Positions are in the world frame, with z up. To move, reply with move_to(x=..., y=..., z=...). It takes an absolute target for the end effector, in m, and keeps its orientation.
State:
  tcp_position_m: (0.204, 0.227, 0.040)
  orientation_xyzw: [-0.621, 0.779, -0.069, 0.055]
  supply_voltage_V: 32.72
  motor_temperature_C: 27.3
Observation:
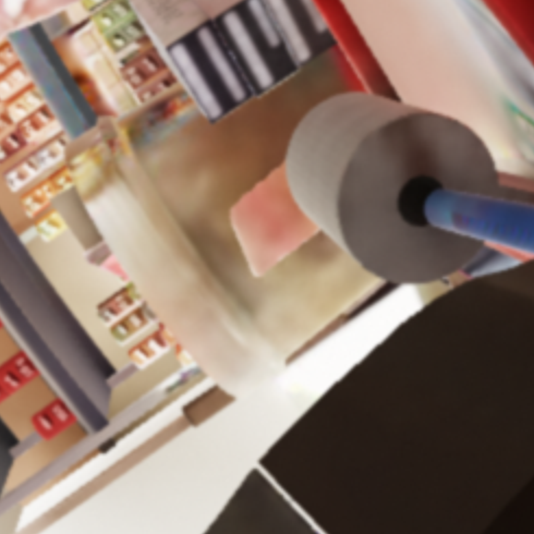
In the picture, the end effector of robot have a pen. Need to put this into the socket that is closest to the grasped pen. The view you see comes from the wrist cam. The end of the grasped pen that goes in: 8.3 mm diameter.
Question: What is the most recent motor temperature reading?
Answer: 27.3 C
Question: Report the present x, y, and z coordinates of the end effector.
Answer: (0.204, 0.227, 0.040)
